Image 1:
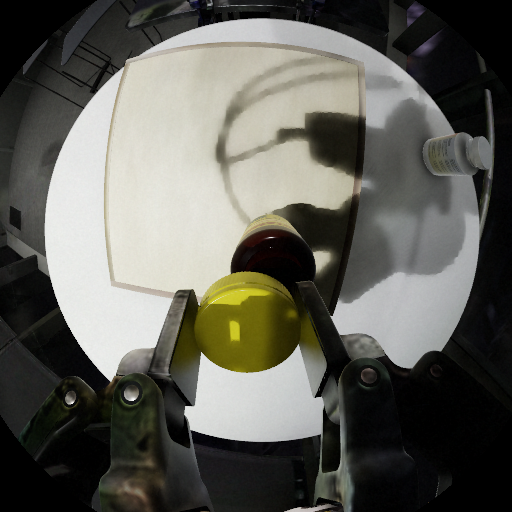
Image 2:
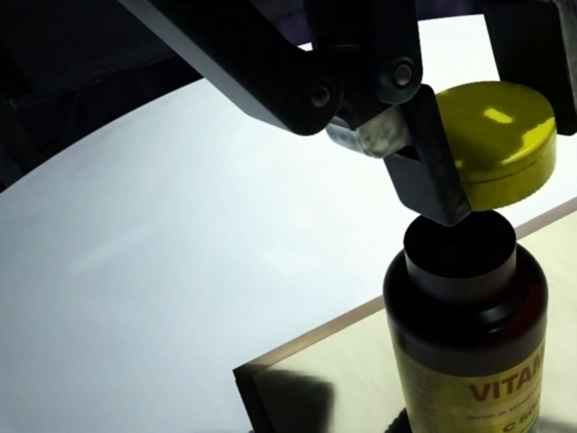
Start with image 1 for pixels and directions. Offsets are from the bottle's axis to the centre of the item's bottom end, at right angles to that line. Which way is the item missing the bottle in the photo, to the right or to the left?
It's missing it to the left.
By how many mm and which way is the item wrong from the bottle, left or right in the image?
12.3 mm left
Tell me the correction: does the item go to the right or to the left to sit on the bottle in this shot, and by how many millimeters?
To the right, 12.3 millimeters
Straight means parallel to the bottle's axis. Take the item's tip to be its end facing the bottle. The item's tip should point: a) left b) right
b
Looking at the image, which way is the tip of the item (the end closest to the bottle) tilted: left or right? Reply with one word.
left
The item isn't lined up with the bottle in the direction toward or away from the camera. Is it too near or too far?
Too far
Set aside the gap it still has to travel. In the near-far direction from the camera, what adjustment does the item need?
Move it nearer the camera.
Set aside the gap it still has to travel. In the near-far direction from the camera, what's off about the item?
It's too far from the camera.
